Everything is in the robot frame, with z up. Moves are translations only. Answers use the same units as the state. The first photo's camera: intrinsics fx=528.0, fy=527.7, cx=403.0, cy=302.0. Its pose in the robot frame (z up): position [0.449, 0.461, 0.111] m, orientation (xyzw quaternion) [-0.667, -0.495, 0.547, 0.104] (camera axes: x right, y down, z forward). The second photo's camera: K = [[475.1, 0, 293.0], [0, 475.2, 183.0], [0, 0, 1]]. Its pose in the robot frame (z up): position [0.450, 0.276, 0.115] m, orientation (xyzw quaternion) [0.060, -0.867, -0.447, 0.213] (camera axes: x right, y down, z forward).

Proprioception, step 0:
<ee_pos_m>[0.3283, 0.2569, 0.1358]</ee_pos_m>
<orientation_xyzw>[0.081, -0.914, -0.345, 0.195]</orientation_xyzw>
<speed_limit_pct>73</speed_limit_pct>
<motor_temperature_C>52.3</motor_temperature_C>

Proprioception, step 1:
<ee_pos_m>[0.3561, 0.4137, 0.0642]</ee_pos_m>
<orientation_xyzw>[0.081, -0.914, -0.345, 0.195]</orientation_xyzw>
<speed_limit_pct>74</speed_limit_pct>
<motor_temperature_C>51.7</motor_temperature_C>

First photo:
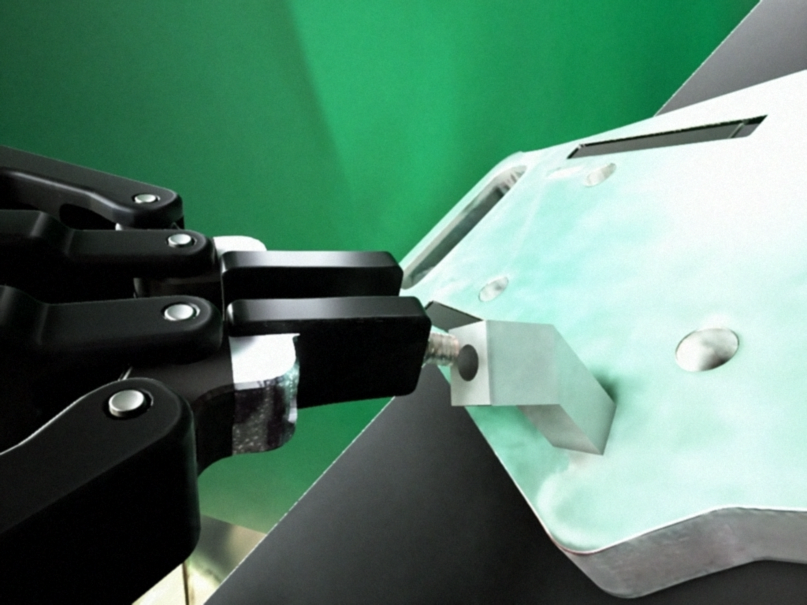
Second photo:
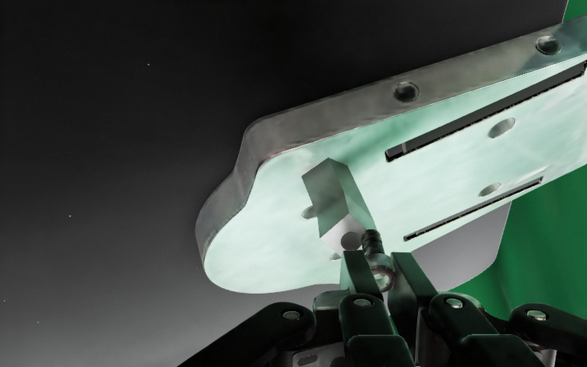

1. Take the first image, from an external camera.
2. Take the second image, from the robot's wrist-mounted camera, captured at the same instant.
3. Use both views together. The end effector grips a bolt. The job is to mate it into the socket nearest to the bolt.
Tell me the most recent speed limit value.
74%
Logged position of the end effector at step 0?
[0.3283, 0.2569, 0.1358]
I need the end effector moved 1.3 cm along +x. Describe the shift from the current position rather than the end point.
[0.0130, 0.0000, 0.0000]
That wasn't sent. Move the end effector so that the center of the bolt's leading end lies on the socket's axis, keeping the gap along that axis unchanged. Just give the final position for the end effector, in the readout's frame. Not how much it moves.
[0.3623, 0.4176, 0.0632]
